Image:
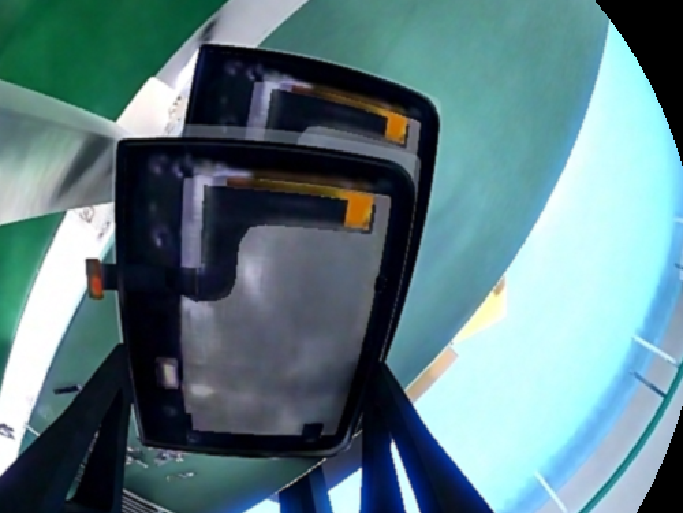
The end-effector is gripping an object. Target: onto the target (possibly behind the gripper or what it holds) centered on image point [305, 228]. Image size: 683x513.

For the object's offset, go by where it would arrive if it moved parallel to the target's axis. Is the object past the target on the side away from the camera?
Yes
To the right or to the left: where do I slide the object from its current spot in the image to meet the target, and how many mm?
To the right, 27 mm
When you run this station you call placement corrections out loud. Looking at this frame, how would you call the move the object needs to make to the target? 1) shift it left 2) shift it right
2
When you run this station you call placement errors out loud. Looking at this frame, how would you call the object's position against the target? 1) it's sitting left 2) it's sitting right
1
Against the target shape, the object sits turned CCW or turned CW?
CCW
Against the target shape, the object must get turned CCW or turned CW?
CW
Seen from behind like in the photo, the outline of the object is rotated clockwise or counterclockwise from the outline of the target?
counterclockwise
